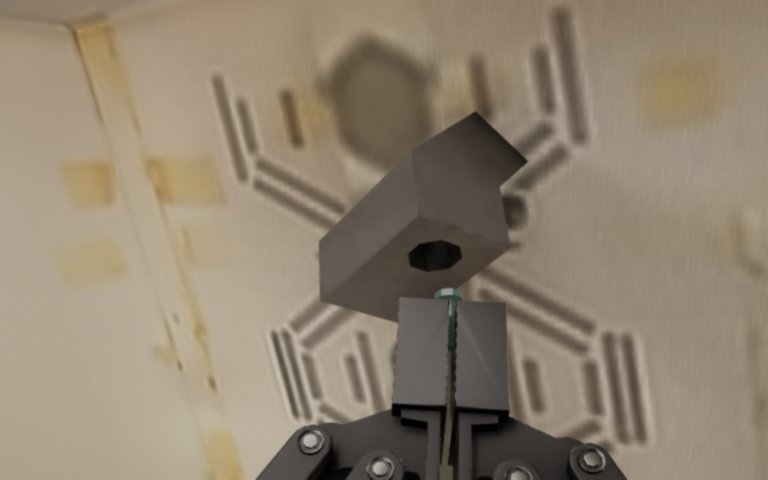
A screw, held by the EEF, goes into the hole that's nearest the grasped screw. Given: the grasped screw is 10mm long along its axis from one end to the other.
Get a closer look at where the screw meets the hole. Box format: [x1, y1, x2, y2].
[350, 180, 550, 380]
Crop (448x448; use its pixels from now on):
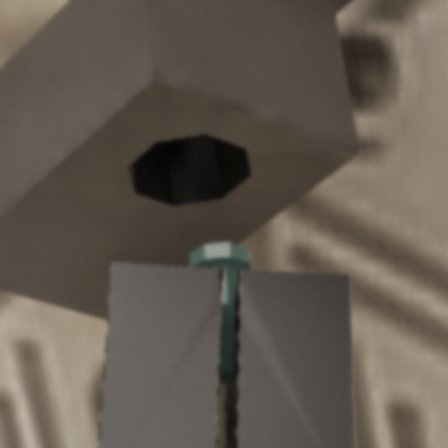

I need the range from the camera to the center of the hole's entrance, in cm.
13.9 cm

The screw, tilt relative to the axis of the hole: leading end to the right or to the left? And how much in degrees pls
4° right

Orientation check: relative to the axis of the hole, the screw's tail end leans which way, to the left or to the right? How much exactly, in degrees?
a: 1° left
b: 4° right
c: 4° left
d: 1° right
c

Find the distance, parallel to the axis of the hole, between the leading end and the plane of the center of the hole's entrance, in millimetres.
7 mm

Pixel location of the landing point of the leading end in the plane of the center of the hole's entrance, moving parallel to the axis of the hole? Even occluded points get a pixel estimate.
(210, 171)

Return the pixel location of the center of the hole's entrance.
(189, 171)

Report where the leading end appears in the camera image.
(220, 251)

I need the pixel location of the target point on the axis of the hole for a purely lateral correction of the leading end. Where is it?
(198, 251)

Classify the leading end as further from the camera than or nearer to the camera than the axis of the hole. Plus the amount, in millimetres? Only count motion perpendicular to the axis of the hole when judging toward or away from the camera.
0 mm

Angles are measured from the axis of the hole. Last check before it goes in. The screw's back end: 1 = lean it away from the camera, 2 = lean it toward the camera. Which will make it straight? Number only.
2

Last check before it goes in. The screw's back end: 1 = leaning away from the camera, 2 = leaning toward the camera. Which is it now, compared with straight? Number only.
1

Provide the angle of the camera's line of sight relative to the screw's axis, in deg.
64

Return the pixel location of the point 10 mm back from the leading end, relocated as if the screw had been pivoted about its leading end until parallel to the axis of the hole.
(235, 371)
